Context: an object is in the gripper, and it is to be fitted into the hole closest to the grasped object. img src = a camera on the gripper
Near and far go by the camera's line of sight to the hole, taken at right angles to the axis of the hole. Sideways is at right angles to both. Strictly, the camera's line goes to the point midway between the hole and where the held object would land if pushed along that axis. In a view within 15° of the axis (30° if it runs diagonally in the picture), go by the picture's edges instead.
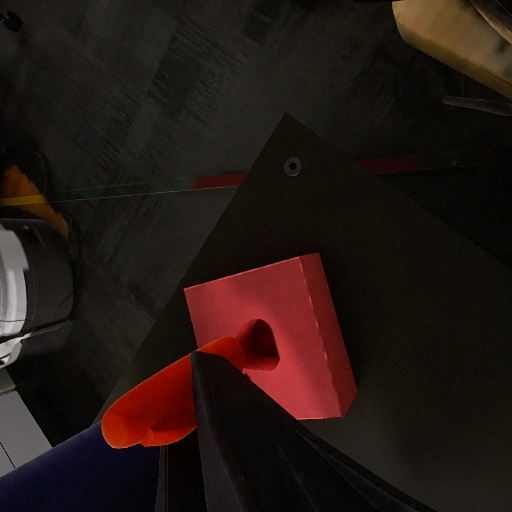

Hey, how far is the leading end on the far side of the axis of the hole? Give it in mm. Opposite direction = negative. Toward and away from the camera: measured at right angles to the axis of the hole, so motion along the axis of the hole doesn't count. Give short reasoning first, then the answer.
Leading end at (227, 363), hole at (255, 346)
Gap along the axis ≈ 22.5 mm
Pushed straight in, it lands at (255, 346)
Its miss has a component of 0.1 px to the near side
Scale that way ≈ 1.9 px/mm
Offset = 0.1 / 1.9 = 0.1 mm
=> -0.1
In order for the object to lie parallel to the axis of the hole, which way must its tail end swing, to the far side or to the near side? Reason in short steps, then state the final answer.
If it were straight, the object would be seen about 39° from end-on
It's seen about 43° from end-on
Its tail end leans 43 - 39 = 4° to the far side, so its leading end points to the near side
=> Near side
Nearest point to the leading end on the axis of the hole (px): (227, 363)
